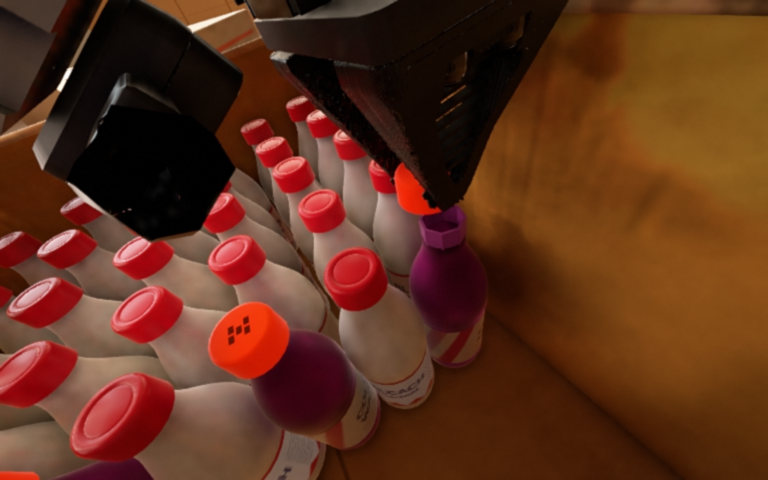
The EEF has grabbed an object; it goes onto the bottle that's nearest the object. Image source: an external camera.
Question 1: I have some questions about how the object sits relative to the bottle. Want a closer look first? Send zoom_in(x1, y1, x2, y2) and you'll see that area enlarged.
zoom_in(370, 160, 500, 290)
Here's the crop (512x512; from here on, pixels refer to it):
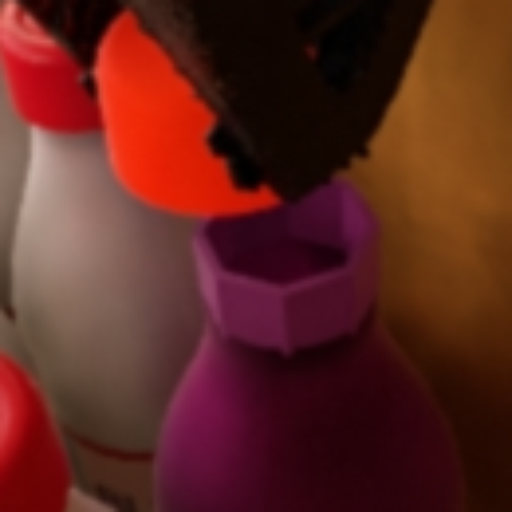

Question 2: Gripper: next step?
Move the object 6.4 mm right and 4.1 mm closer to the camera. Then push it straight on.
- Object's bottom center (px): [225, 136]
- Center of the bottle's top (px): [284, 227]
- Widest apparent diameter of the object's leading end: 236 px
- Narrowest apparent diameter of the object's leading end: 145 px
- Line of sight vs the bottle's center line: 47 degrees
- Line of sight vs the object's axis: 52 degrees
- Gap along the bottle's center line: 13.4 mm
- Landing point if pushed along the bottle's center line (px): [234, 212]
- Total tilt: 1 degree
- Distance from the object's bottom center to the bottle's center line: 7.6 mm
